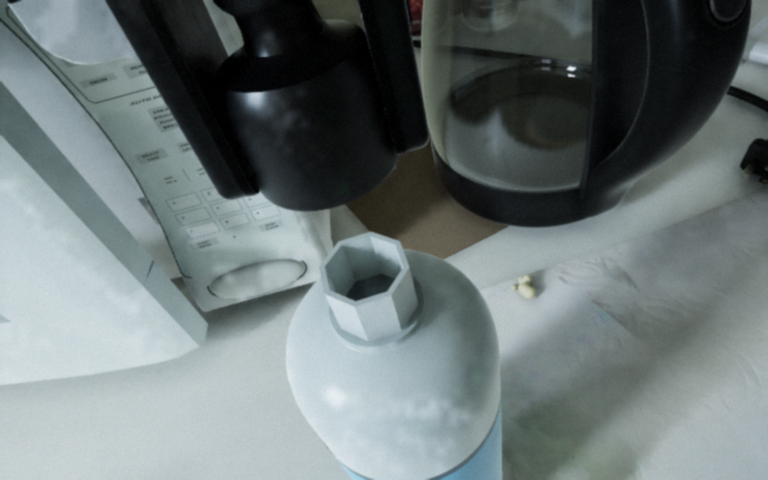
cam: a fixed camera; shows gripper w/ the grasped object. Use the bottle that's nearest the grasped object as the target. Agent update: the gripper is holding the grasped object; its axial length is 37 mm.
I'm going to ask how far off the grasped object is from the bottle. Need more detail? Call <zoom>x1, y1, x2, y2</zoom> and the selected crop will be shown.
<zoom>140, 0, 560, 420</zoom>
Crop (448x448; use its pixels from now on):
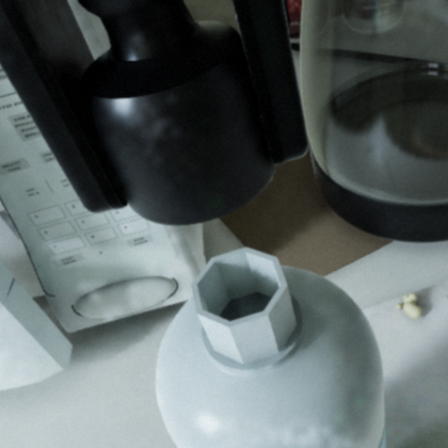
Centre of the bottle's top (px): (238, 284)
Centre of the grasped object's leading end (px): (202, 176)
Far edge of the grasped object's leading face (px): (190, 140)
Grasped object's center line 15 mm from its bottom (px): (175, 100)
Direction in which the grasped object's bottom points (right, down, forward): [0.22, 0.70, 0.68]
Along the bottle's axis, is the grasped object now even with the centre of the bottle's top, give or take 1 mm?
No
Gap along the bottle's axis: 33.4 mm
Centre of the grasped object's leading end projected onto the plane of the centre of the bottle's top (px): (241, 288)
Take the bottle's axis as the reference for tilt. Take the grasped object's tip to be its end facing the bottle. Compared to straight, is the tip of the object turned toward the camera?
Yes
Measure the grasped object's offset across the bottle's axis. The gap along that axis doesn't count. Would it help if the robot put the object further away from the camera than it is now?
Yes
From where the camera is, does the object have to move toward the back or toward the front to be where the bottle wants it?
back
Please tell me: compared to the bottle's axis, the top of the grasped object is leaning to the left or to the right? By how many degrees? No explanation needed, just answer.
1 degree left
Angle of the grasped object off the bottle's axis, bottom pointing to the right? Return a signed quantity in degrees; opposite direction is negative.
1
